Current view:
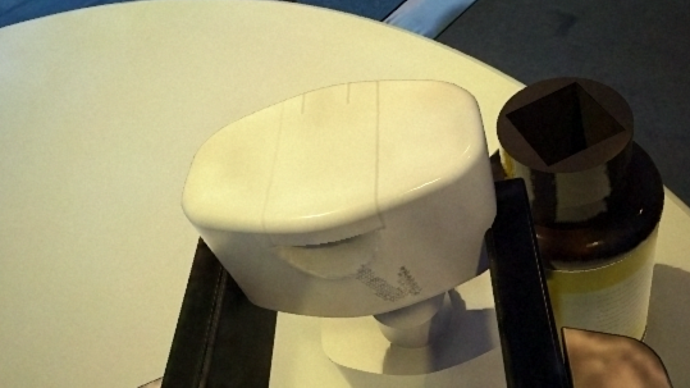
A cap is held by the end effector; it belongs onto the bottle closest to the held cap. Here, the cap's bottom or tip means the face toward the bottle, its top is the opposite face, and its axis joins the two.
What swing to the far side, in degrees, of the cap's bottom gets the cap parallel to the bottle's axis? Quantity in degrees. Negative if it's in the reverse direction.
4.4
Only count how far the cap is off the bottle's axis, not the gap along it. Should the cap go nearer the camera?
No
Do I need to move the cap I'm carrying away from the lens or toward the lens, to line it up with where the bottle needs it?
I need to move it away from the lens.
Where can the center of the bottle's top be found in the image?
(404, 290)
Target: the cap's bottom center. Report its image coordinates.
(366, 240)
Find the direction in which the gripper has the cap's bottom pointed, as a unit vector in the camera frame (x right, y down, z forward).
[0.28, 0.70, 0.66]
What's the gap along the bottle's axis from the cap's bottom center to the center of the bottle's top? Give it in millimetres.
35.5 mm
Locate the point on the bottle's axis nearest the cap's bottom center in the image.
(363, 195)
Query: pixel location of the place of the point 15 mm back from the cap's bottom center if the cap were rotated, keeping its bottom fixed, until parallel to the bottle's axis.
(342, 187)
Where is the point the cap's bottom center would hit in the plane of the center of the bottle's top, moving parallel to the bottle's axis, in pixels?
(409, 332)
